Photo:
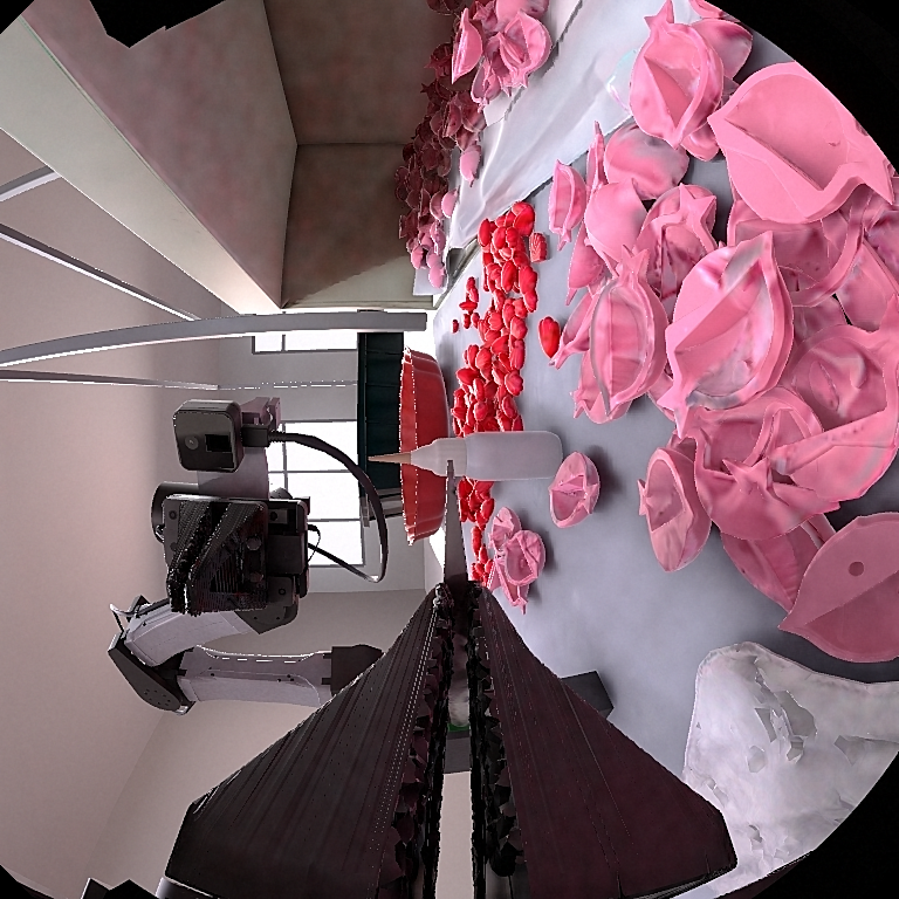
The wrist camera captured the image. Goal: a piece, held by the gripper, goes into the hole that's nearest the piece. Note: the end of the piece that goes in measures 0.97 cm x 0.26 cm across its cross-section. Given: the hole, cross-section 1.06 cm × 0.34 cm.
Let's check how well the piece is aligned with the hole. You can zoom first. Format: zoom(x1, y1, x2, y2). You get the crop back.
zoom(390, 650, 510, 770)
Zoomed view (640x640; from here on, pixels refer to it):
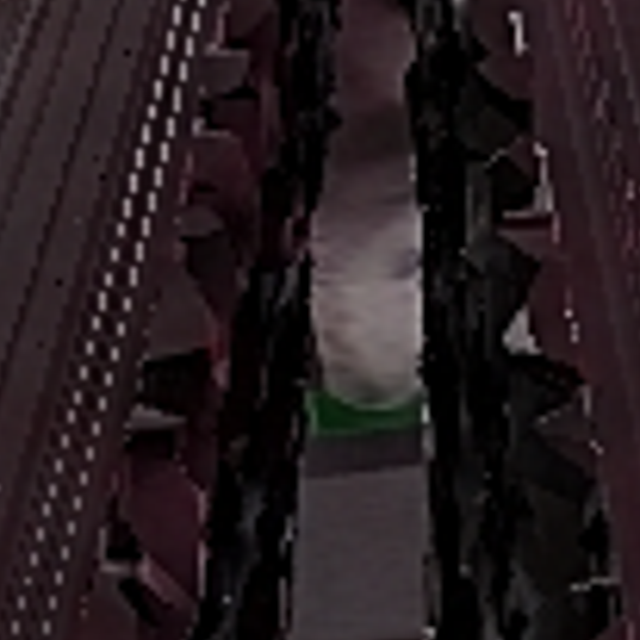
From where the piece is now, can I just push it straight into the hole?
Not yet. Tilt the piece's tail end 5° right and 6° away from the camera, pivoting on its leading end. Roll it 9° counterclockwise, as seen from its tail end. Then slide it straight in.
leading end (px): (388, 395)
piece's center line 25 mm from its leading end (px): (381, 257)
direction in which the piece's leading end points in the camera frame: [0.04, 0.86, 0.51]
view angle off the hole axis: 27°
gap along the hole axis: 1.6 mm
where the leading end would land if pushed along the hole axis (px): (386, 405)
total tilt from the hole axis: 8°
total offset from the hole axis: 0.1 mm
